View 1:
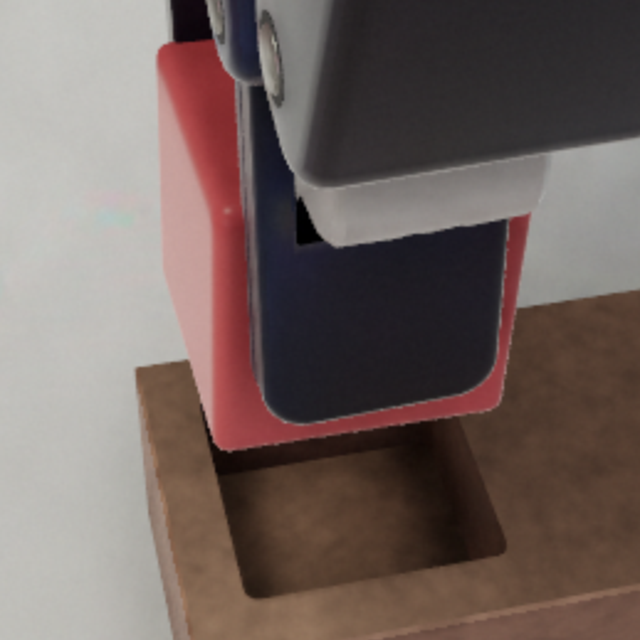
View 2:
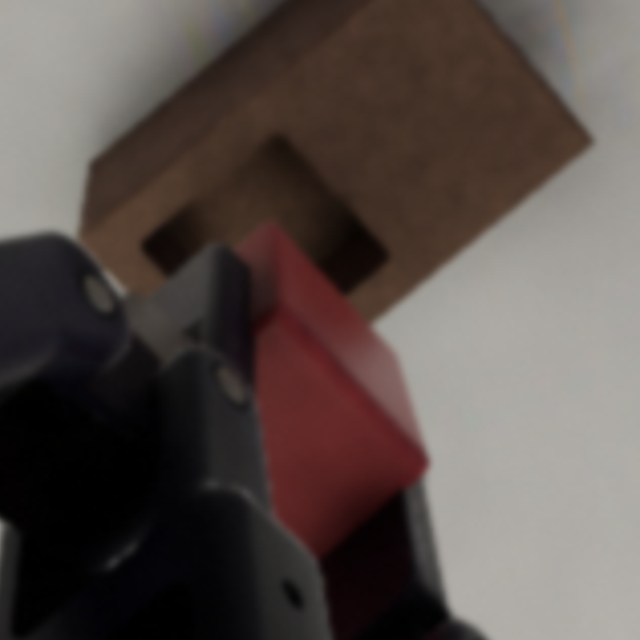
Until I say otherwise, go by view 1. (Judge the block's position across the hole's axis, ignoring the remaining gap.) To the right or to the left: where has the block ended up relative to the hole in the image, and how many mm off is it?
To the left, 3.2 mm

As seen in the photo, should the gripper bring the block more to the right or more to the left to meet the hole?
It should bring it more to the right.

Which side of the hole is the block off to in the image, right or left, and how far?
Left, 3.2 mm

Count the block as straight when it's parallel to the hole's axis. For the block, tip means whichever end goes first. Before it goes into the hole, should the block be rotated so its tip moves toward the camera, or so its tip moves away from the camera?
It should be rotated so its tip moves away from the camera.

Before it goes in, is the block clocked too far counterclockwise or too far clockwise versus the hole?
counterclockwise

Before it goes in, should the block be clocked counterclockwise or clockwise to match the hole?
clockwise

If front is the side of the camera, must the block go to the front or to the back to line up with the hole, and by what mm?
To the back, 1.8 mm.

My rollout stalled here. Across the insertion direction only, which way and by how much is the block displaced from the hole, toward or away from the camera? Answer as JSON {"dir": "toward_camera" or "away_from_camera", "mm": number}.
{"dir": "toward_camera", "mm": 1.8}

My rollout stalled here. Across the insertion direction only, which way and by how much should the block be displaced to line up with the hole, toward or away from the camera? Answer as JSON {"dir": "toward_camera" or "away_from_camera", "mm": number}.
{"dir": "away_from_camera", "mm": 1.8}
